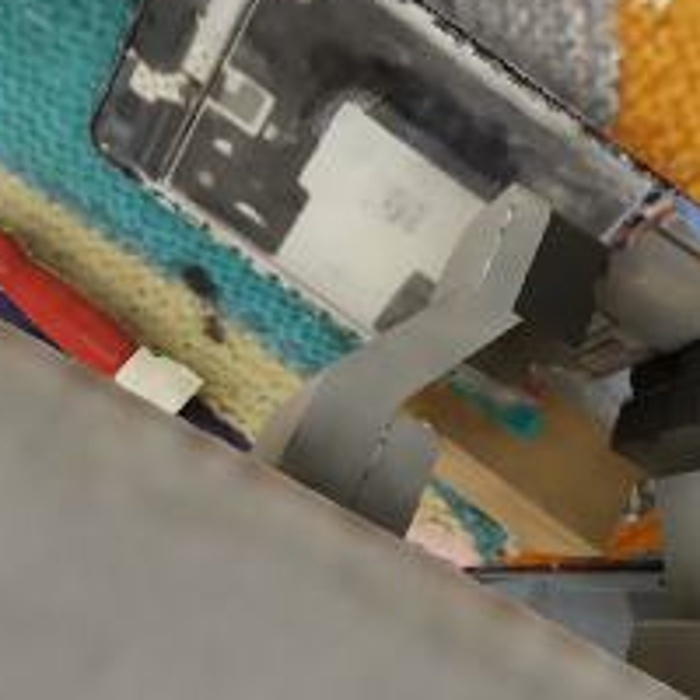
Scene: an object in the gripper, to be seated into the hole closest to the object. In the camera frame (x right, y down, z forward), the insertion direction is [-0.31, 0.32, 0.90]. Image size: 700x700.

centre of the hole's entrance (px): (488, 394)
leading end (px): (472, 383)
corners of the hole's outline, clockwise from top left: (453, 354), (534, 414), (523, 434), (440, 373)
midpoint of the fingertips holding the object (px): (633, 283)
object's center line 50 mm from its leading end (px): (652, 297)
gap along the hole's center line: 4.5 mm
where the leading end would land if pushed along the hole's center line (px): (464, 387)
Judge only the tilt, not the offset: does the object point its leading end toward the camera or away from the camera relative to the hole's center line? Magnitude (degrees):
toward, 9°
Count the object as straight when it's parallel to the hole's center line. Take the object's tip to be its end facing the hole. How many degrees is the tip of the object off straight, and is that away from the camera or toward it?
9°, toward the camera
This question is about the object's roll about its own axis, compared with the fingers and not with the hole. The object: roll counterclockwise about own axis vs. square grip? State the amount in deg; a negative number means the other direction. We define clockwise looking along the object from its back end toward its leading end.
-1
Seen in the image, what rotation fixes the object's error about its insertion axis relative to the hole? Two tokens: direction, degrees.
clockwise 7
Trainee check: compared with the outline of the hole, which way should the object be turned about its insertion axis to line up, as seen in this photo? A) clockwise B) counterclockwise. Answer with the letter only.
A
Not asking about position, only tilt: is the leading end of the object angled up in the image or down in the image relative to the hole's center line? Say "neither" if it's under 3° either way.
neither
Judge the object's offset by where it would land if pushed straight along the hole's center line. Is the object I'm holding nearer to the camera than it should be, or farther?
It's nearer than it should be.
